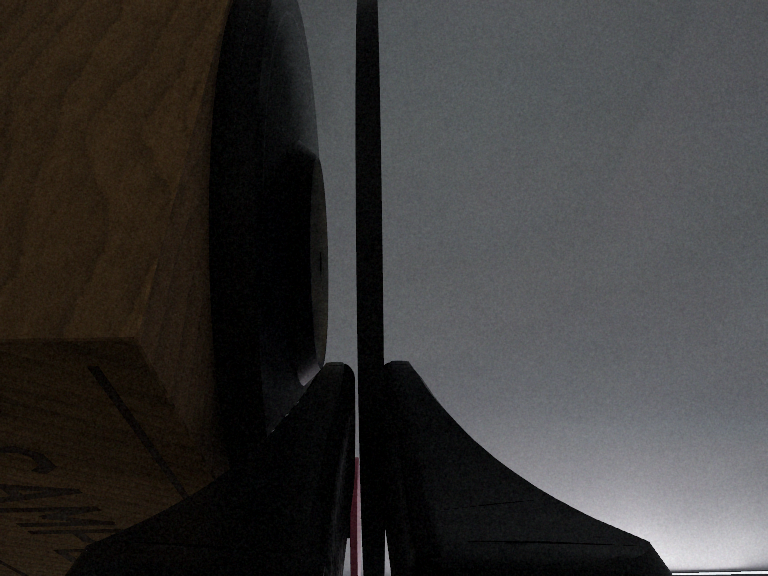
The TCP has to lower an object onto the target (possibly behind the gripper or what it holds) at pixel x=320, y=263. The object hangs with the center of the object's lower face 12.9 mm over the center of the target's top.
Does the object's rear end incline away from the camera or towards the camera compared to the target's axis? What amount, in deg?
0°
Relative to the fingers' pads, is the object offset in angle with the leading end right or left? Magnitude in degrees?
90° left
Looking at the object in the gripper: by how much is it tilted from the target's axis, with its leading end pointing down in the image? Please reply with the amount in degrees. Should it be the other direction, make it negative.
0
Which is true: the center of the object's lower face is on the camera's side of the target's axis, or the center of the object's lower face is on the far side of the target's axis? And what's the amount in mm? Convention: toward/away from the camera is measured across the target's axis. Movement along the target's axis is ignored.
Can't tell exactly from this view: somewhere between 24.0 mm to the camera's side and 9.0 mm to the camera's side. A closer look or another angle would help.
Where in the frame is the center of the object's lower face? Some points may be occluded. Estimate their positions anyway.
[364, 291]
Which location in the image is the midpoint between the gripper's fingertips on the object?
[369, 401]
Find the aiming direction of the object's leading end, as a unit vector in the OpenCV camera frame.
[-1.00, 0.01, -0.02]
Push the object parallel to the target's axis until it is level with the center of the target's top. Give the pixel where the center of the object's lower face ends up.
[317, 292]
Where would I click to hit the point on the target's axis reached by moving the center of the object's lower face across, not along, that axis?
[364, 263]
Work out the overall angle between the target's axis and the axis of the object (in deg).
0
